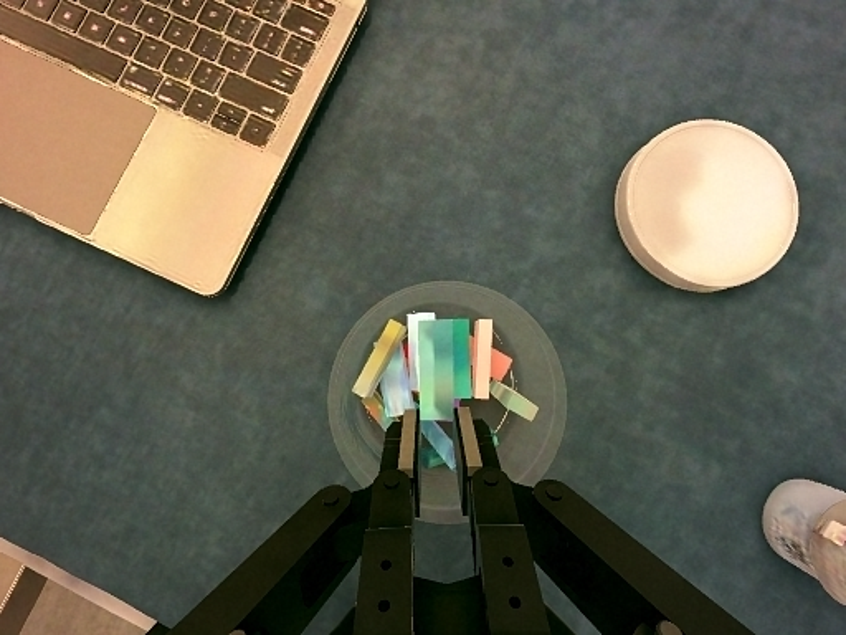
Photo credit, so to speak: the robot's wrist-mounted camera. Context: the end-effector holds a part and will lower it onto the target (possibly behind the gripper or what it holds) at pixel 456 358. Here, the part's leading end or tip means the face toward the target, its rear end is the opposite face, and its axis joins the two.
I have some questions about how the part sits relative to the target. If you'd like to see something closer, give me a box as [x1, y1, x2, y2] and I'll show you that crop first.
[350, 270, 520, 440]
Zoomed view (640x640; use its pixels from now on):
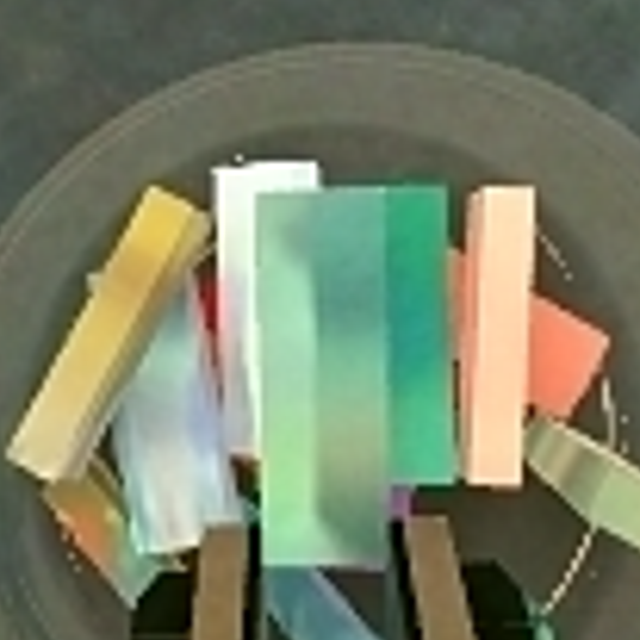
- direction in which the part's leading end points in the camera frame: [-0.03, 0.03, 1.00]
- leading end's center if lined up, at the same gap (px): (427, 340)

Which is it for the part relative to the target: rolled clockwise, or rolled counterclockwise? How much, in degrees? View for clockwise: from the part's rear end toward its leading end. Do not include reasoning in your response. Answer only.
clockwise, 1°

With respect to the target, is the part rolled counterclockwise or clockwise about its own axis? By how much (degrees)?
clockwise, 1°
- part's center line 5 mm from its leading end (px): (323, 374)

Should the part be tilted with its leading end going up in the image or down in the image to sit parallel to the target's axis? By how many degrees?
Hard to tell from this view: probably between 14° up and 14° down. I'd look again from closer, or from another side.
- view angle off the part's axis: 7°

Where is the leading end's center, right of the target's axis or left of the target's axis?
left
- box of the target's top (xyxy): [343, 183, 458, 488]
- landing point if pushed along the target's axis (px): (311, 359)

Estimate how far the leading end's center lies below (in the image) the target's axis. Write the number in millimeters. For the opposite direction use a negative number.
3.5

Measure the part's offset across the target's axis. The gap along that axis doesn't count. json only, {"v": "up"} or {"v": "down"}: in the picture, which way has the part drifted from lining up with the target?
{"v": "down"}
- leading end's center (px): (320, 370)
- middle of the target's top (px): (400, 334)
